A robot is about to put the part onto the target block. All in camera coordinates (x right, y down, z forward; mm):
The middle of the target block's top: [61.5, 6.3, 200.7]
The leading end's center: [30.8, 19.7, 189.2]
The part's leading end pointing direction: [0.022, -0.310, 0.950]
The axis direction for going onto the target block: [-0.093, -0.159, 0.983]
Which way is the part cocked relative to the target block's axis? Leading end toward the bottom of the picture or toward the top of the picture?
up
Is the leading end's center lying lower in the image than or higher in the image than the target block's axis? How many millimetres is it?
11 mm lower
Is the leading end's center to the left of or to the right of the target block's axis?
left
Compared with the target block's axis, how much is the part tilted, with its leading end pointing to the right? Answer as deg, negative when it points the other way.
+7
